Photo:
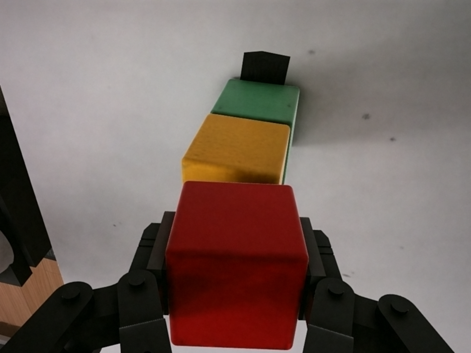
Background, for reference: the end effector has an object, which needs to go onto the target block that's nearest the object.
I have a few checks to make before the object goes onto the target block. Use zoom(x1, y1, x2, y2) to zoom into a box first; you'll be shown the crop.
zoom(110, 100, 350, 340)
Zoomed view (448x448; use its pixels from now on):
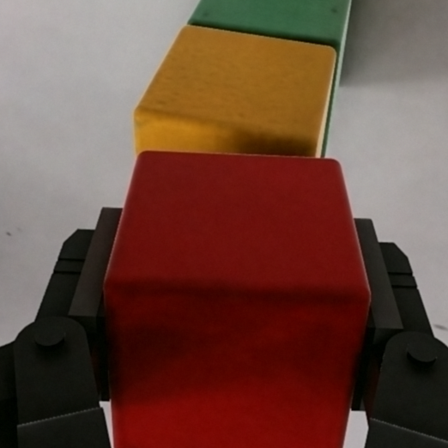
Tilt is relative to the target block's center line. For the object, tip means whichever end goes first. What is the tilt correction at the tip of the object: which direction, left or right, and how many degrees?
Right, 9°
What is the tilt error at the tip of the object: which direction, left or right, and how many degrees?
Left, 9°
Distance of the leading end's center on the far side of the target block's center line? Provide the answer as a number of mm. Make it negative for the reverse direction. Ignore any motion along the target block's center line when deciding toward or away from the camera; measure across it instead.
-4.3
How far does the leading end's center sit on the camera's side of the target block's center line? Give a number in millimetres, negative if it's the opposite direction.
4.3
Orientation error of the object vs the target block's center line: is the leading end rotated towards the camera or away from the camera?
away
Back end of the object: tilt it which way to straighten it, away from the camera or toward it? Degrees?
Away from the camera, 12°
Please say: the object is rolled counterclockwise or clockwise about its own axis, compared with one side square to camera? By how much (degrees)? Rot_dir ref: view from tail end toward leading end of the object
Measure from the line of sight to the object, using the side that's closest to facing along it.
clockwise, 2°
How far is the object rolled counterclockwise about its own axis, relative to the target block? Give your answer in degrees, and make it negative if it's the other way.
1
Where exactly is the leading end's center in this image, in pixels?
x=235, y=233
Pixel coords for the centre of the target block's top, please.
x=218, y=197
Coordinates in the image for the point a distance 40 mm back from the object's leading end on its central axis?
x=232, y=357
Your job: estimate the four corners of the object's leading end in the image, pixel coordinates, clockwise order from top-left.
x=138, y=146, x=340, y=155, x=319, y=309, x=142, y=302
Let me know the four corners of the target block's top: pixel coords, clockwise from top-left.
x=130, y=112, x=316, y=144, x=296, y=272, x=138, y=241
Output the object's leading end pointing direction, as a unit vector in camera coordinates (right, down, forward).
[0.01, -0.49, 0.87]
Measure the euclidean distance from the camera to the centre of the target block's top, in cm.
18.7 cm
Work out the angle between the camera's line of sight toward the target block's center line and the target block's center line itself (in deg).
45°
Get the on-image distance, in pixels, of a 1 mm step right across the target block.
3.8
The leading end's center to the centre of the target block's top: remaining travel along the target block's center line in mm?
14.6 mm
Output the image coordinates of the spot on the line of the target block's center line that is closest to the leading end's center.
x=205, y=236
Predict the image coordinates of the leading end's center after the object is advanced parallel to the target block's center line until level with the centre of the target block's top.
x=247, y=194
